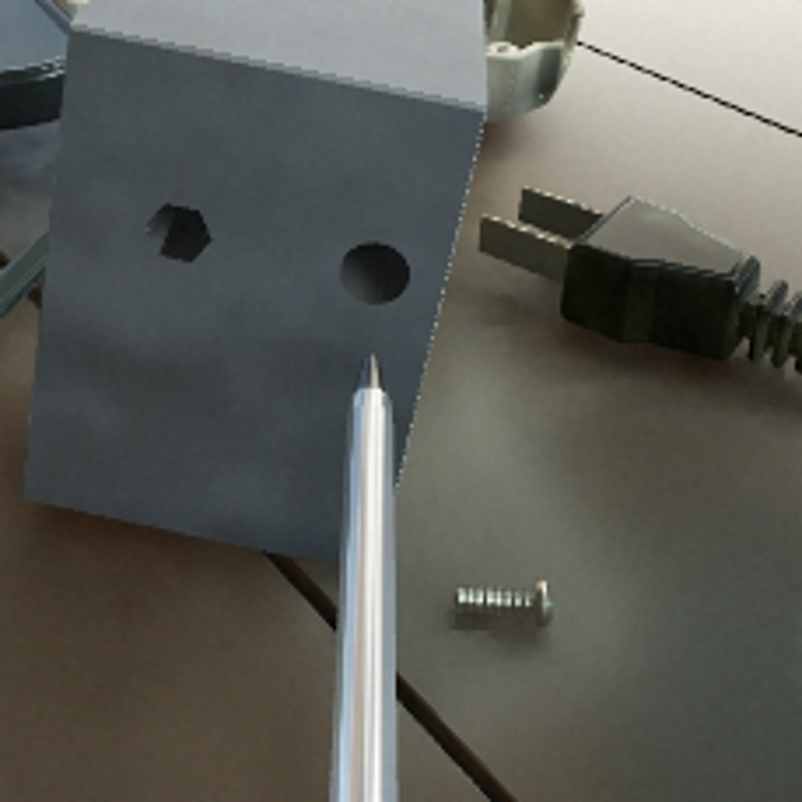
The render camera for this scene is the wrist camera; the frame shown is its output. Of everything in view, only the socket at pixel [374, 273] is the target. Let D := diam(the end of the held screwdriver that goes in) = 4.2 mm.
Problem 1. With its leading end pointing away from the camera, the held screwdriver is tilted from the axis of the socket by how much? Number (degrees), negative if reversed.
-0.8

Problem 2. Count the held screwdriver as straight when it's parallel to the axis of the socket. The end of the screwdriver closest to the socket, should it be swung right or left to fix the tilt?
It should be swung right.

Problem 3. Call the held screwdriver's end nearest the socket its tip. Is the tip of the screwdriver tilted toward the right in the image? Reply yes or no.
no

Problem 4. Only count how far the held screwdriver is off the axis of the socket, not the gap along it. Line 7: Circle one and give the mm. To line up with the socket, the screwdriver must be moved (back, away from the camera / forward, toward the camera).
Forward, toward the camera, 8.0 mm

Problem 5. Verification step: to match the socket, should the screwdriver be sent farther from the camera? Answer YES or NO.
NO

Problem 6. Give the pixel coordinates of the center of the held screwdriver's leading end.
(370, 358)

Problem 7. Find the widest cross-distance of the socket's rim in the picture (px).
71 px

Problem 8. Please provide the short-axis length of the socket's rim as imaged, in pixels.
61 px

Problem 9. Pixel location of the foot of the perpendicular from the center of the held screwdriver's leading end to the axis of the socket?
(372, 287)

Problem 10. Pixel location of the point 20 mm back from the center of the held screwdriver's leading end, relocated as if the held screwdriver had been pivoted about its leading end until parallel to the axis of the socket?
(353, 501)

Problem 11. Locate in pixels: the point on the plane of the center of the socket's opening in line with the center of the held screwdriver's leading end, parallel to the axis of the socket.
(372, 343)
